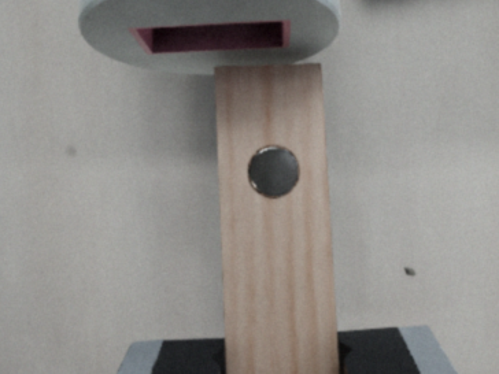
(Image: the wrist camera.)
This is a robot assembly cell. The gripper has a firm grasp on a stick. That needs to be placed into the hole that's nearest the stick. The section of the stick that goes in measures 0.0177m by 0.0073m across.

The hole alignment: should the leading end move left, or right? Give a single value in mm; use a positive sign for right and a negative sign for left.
-8.2
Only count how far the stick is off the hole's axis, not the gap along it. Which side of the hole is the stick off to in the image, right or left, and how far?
Right, 8.2 mm
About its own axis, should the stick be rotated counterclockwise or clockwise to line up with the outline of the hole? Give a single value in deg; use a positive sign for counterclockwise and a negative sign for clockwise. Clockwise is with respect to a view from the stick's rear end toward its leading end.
5
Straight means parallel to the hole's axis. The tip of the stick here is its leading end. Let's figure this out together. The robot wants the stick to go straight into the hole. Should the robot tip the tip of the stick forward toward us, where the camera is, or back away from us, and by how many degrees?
Back away from us, 7 degrees.
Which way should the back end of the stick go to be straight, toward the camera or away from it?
Toward the camera, by 7°.
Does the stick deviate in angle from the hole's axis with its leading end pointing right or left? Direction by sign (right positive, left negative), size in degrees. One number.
-1
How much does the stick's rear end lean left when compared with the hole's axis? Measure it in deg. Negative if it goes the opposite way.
-1
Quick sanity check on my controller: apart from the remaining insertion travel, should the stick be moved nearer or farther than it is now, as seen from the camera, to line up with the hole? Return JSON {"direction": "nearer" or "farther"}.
{"direction": "nearer"}
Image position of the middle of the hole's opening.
(213, 38)
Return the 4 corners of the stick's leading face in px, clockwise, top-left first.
(214, 66), (321, 62), (314, 70), (215, 73)
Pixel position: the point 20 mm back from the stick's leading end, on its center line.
(273, 187)
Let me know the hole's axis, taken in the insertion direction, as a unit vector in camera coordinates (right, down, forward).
[-0.05, -0.97, 0.22]
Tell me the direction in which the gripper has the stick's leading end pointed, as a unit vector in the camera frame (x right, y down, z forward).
[-0.05, -0.99, 0.10]
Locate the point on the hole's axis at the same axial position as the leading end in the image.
(214, 50)
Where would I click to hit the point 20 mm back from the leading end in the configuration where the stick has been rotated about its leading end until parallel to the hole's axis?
(272, 187)
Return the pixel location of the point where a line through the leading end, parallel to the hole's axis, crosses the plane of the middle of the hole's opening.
(266, 56)
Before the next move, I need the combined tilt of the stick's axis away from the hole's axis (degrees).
7
